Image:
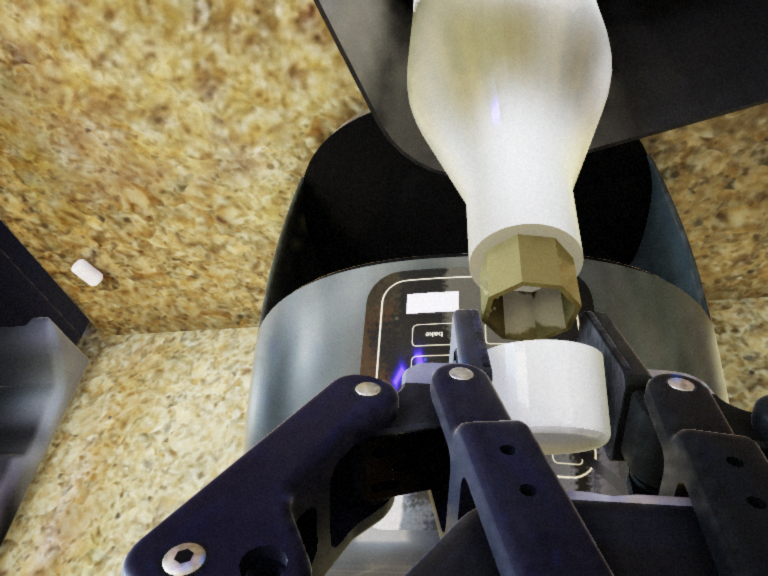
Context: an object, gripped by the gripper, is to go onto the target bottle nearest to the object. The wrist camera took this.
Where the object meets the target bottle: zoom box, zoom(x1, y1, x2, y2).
zoom(400, 270, 650, 520)
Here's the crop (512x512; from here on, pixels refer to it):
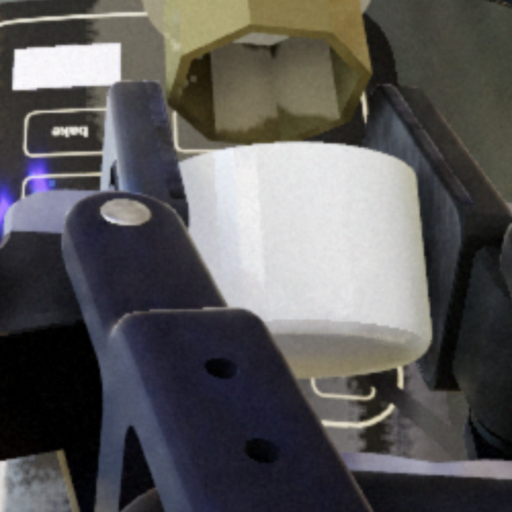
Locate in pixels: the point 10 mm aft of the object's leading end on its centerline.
[286, 270]
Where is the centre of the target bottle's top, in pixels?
[267, 88]
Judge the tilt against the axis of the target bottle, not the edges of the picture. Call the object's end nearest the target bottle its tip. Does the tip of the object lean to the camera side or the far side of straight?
It leans to the camera side, by 15°.
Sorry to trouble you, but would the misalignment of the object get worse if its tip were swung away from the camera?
No
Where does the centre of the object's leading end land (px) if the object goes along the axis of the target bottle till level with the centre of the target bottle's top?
[271, 102]
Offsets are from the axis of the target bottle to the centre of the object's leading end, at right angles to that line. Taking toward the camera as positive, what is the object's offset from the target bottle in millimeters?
-2.7 mm
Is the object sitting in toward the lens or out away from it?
out
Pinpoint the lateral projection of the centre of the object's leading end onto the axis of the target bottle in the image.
[276, 175]
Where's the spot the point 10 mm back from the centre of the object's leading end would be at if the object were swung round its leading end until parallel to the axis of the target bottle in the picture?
[288, 260]
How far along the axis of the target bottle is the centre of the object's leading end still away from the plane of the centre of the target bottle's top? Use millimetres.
13.2 mm
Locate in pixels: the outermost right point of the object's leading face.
[416, 182]
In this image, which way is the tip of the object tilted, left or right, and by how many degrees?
Right, 2 degrees
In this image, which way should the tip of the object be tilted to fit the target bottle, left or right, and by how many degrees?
Left, 2 degrees
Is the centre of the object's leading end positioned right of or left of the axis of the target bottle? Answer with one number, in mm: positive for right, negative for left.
0.3
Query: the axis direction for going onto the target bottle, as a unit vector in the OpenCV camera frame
[0.08, -0.75, 0.65]
